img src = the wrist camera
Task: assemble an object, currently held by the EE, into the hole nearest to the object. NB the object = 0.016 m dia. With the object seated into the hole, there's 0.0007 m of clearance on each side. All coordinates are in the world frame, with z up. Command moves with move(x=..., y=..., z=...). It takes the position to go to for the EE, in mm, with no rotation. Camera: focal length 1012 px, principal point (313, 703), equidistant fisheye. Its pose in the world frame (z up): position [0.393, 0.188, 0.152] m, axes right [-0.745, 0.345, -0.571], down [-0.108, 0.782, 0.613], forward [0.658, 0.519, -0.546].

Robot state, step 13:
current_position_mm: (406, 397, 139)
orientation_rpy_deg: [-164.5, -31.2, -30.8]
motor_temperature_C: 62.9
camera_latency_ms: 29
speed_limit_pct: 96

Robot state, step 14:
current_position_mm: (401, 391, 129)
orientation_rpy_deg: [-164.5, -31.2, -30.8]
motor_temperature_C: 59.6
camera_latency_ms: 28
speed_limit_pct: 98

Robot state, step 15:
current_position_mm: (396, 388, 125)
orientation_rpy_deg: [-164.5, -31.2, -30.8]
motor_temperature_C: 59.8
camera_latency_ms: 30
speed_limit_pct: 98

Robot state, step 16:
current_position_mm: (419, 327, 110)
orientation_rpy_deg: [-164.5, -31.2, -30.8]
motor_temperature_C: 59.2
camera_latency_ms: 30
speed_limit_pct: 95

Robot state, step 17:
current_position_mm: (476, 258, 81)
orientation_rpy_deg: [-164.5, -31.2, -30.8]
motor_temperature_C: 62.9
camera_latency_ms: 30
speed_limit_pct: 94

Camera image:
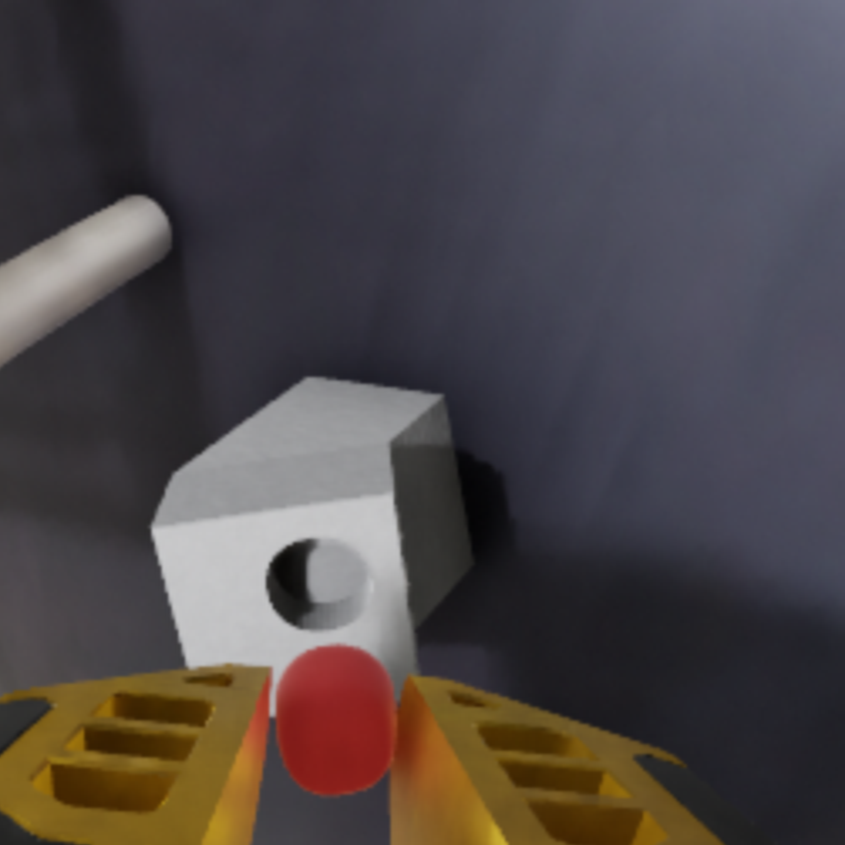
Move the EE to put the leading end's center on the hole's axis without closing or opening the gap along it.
move(x=478, y=257, z=83)

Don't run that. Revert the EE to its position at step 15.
move(x=396, y=388, z=125)

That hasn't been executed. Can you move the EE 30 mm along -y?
move(x=476, y=228, z=81)
